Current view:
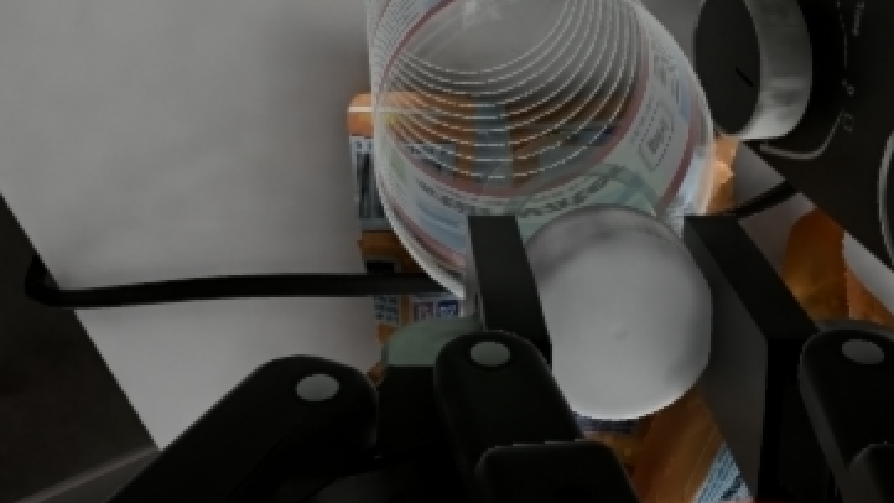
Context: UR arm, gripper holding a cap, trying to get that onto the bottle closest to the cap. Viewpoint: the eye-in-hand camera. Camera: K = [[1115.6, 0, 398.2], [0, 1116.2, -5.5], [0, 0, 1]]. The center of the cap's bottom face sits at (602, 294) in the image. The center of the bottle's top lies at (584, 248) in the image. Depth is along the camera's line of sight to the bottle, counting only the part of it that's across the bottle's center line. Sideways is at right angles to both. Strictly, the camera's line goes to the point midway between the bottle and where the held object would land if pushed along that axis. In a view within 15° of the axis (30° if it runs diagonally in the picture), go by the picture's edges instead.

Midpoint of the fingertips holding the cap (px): (595, 271)
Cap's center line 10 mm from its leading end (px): (617, 327)
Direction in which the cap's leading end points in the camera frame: [-0.02, -0.18, 0.98]
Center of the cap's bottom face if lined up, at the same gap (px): (603, 294)
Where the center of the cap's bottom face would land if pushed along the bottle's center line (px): (583, 248)
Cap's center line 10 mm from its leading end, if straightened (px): (619, 335)
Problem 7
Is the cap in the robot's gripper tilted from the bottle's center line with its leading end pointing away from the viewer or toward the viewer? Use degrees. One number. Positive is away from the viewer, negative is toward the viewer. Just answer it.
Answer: 6
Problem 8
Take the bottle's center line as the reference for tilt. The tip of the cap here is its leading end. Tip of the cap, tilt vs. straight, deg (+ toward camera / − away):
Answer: -6°
